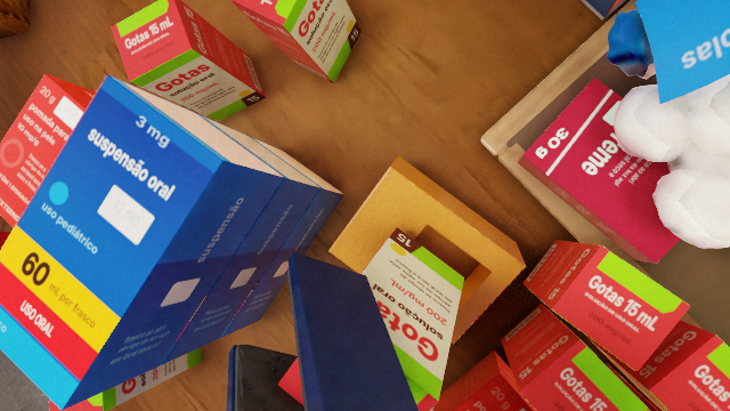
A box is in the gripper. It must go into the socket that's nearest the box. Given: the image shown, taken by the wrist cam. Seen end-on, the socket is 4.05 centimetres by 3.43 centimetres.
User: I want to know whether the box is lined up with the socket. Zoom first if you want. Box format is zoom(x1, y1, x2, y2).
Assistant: zoom(280, 120, 560, 400)
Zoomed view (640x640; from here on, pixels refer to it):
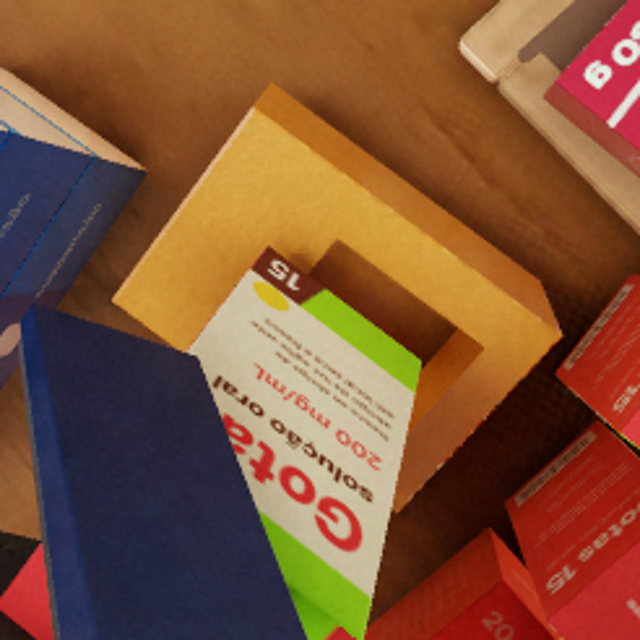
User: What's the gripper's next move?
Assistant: Swing the box's rear end 6° right, pivoting on its leading end. Shift the box 13.3 mm right and 2.3 mm farther from the camera. Then slide it straight in.
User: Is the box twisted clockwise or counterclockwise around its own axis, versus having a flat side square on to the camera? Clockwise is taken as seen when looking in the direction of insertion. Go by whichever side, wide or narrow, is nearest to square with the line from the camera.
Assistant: Clockwise
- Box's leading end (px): x=299, y=358
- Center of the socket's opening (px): x=363, y=349
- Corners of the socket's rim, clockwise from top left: x=337, y=237, x=485, y=347, x=388, y=455, x=246, y=350
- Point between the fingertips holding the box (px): x=40, y=451
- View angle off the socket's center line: 23°
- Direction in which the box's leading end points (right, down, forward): [0.29, -0.25, 0.92]
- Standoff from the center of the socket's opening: 15.9 mm
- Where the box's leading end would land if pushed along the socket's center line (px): x=305, y=330
